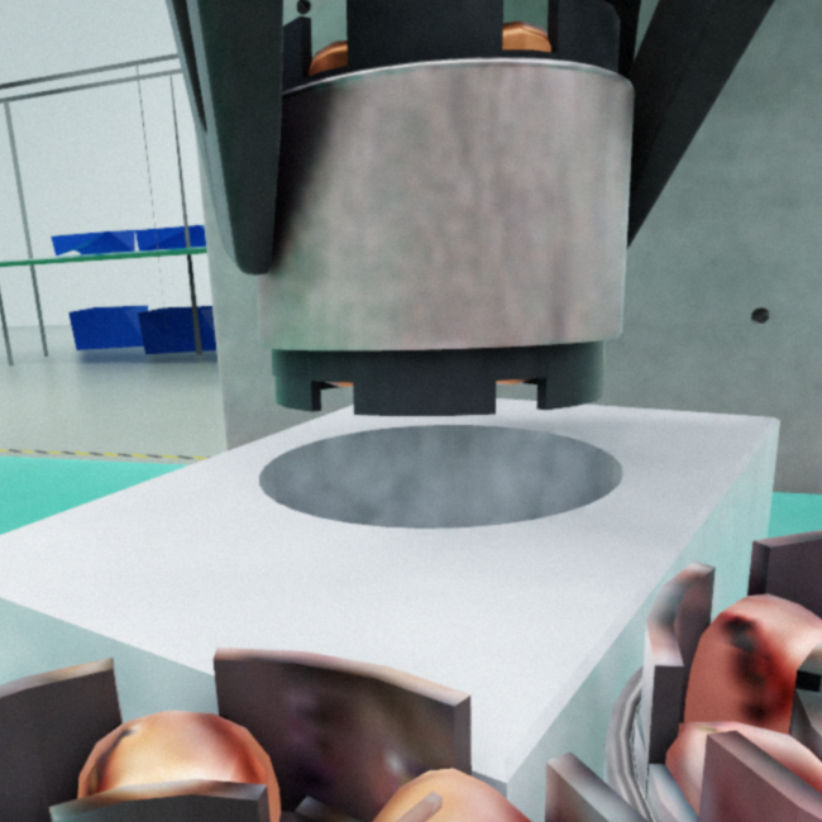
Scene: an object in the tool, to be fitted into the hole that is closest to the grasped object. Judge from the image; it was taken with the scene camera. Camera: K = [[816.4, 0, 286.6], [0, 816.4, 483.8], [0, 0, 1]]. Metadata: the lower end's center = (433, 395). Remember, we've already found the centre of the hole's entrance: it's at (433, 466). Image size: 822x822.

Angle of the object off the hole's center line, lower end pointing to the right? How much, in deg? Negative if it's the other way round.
-1

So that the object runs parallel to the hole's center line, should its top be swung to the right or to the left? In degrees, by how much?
1° left

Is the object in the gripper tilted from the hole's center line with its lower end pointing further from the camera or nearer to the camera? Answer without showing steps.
nearer

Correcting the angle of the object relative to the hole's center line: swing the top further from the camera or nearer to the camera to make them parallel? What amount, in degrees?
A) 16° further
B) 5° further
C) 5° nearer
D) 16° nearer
C

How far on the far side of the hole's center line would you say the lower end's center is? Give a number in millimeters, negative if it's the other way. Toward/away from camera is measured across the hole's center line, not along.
0

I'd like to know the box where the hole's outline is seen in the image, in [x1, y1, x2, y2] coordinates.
[258, 424, 622, 528]

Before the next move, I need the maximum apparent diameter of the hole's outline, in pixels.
364

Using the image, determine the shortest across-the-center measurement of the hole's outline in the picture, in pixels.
103

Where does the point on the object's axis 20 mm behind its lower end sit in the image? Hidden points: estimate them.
(433, 233)

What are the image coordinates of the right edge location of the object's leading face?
(599, 392)

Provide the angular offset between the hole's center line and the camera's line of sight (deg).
74

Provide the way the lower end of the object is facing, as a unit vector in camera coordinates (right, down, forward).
[0.03, 0.98, 0.21]

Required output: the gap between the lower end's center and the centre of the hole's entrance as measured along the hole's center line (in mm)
10

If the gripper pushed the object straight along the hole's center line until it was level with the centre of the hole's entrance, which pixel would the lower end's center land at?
(434, 466)
